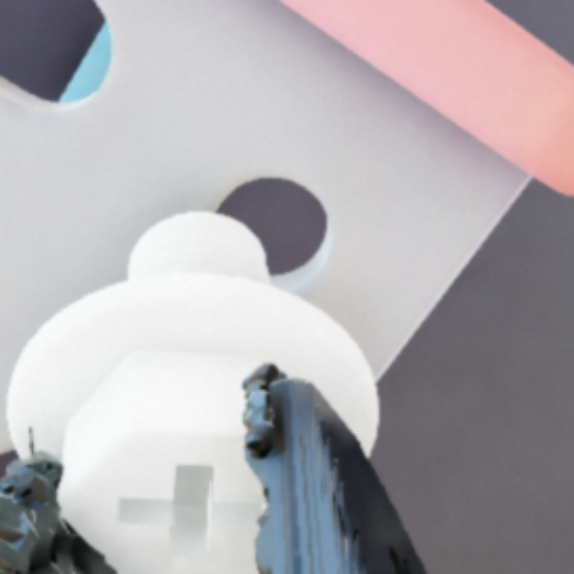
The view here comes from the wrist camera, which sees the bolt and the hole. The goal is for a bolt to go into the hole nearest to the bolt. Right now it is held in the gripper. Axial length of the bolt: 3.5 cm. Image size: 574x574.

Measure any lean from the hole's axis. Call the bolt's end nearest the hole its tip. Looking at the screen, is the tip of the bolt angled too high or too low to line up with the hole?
Too high
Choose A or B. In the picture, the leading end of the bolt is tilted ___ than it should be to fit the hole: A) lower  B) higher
B
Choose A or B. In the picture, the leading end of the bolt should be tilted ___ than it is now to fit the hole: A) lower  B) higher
A
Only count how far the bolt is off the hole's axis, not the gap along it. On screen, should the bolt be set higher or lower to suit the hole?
lower
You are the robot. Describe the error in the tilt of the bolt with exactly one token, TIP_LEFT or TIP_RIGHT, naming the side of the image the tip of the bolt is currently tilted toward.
TIP_LEFT
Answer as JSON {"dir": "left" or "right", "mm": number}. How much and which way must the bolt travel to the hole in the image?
{"dir": "right", "mm": 8}
